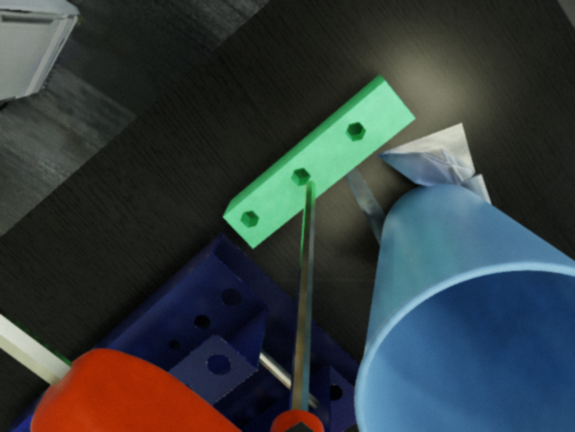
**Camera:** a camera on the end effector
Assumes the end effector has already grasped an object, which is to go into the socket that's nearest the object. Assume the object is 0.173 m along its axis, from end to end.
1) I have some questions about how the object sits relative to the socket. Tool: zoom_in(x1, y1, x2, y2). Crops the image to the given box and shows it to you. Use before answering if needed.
zoom_in(260, 140, 360, 240)
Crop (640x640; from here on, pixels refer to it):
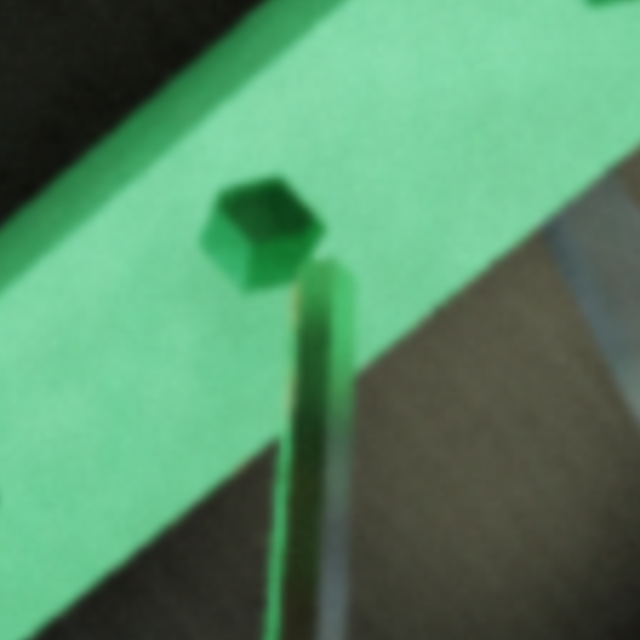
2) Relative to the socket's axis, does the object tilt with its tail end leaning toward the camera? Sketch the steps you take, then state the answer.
If it were straight, the object would be seen about 17° from end-on
It's seen about 22° from end-on
Its tail end leans 22 - 17 = 5° away from the camera, so its leading end points toward the camera
Final answer: no
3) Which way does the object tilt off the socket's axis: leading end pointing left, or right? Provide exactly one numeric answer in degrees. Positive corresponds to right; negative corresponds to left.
1
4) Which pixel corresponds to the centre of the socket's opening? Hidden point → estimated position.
x=261, y=235
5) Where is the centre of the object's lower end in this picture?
x=324, y=281
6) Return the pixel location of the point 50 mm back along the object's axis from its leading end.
x=276, y=615
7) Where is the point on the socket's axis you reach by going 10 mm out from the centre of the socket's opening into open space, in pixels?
x=256, y=276
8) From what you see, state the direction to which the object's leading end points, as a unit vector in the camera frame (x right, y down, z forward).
[0.09, -0.42, 0.90]
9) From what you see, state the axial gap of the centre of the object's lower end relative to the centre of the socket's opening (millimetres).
14.3 mm
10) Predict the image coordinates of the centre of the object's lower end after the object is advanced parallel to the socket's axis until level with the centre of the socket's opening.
x=329, y=222
